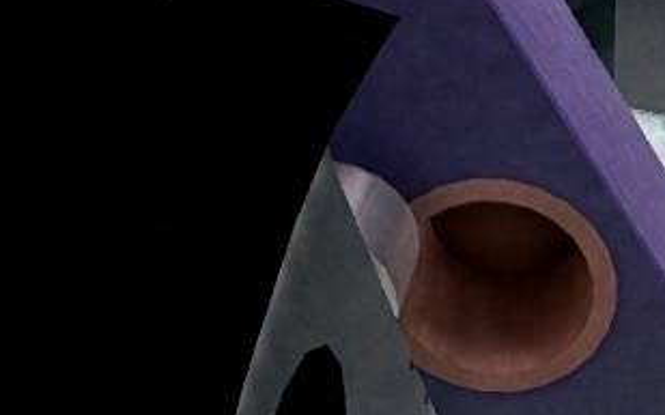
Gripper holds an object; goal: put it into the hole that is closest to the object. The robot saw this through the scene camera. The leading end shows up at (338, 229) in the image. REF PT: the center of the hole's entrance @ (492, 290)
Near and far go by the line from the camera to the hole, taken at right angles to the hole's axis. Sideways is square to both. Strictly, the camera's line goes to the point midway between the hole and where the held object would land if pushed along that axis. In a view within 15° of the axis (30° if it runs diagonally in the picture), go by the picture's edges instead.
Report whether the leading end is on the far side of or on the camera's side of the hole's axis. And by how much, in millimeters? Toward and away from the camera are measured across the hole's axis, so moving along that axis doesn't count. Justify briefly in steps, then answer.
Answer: Leading end at (338, 229), hole at (492, 290)
Gap along the axis ≈ 1.4 mm
Pushed straight in, it lands at (342, 222)
Its miss has a component of 13.9 px towards the camera
Scale that way ≈ 8.49 px/mm
Offset = 13.9 / 8.49 = 1.6 mm
Final answer: Camera's side, 1.6 mm
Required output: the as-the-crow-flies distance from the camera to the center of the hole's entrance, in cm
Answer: 8.4 cm
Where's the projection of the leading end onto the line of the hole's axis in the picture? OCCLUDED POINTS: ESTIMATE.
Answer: (491, 298)
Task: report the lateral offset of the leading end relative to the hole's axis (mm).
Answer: 16.8 mm
